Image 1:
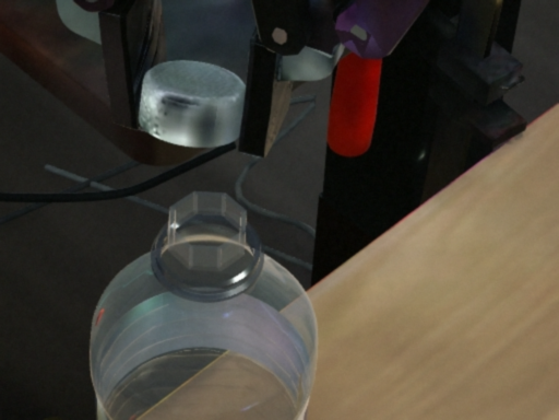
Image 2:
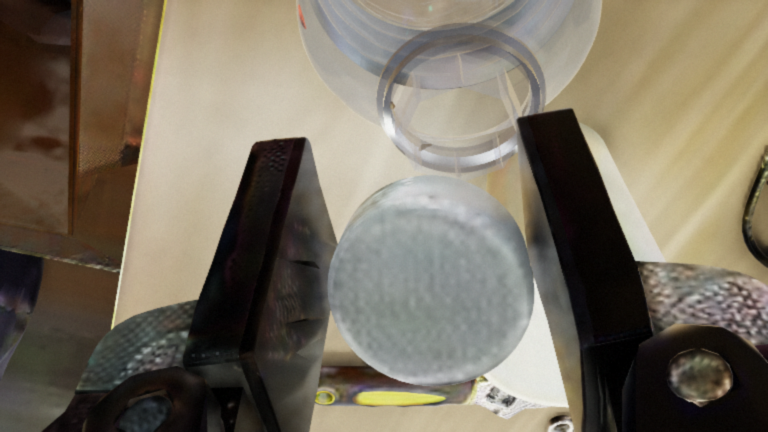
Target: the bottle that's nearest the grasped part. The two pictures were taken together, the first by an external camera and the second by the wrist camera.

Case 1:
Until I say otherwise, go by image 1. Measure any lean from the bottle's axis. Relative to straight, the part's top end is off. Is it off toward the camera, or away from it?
away
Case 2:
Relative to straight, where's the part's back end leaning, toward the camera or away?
It's leaning away from the camera.
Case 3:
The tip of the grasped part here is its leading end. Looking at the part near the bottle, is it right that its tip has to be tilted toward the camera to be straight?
No
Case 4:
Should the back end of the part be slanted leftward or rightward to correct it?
It should be slanted leftward.
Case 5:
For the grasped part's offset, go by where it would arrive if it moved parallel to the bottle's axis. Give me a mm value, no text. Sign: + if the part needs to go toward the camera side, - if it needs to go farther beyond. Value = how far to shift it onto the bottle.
4.0
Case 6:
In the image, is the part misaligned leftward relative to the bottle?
Yes
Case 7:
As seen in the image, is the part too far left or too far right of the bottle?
Too far left
